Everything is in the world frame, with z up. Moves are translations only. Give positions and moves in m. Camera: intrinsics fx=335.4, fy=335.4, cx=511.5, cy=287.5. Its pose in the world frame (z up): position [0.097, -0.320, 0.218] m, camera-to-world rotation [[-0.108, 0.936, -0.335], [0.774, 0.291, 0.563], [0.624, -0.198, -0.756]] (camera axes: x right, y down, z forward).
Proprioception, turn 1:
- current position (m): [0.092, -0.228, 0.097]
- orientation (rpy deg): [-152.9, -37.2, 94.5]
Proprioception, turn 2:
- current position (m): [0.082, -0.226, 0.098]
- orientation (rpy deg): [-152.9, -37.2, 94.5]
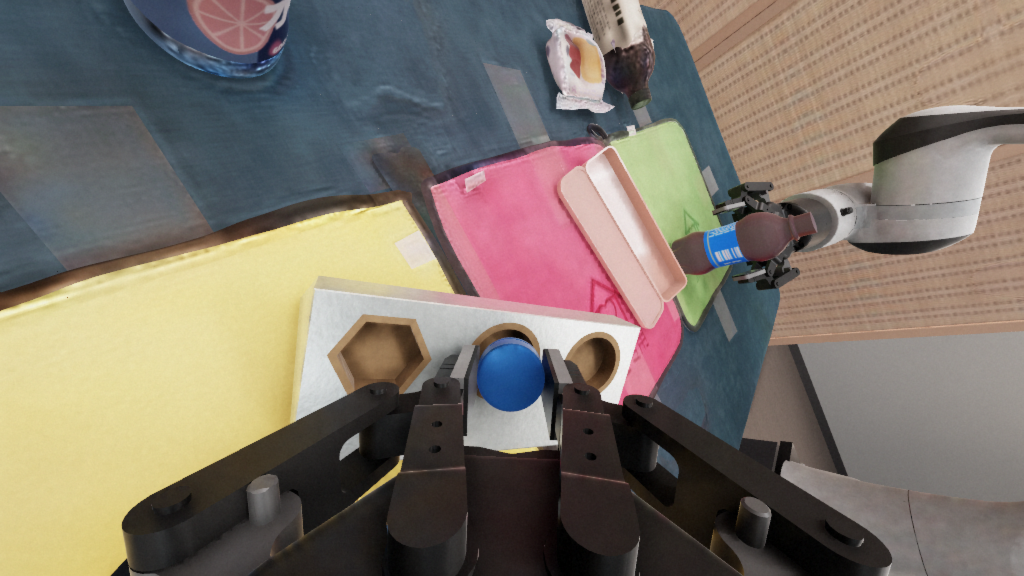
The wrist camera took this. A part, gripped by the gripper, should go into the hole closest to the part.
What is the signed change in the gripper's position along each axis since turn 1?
[-0.010, 0.002, 0.001]
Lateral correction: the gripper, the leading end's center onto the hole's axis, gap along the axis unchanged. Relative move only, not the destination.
[0.000, 0.001, 0.000]
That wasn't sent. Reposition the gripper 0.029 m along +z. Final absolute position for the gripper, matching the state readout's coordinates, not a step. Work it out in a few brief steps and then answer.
Now at [0.082, -0.226, 0.098]
Move by [0.000, 0.000, 0.029]
x: 0.082 + 0.000 = 0.082
y: -0.226 + 0.000 = -0.226
z: 0.098 + 0.029 = 0.127
Answer: [0.082, -0.226, 0.127]
